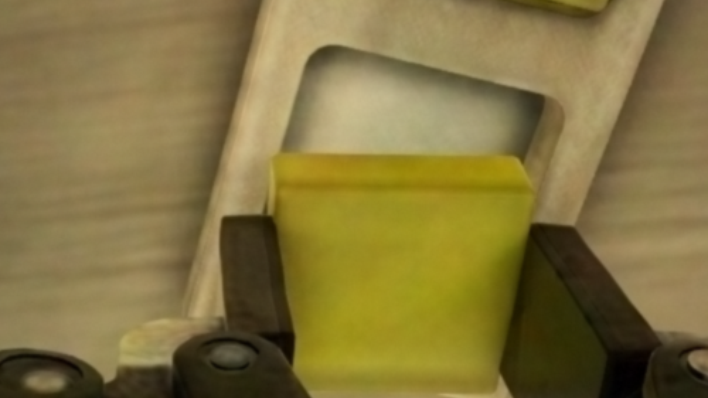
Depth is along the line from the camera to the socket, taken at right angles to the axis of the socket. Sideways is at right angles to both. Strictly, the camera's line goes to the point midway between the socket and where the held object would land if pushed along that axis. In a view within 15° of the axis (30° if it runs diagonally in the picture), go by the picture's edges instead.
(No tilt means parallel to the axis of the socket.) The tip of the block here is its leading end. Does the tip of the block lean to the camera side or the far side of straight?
It leans to the camera side, by 10.2°.

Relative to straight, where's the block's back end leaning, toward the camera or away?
It's leaning away from the camera.

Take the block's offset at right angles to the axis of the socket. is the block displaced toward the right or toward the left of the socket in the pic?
toward the left

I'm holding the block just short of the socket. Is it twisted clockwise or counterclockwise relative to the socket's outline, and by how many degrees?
Counterclockwise, 12.2 degrees.

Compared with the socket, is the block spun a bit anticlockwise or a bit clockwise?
anticlockwise
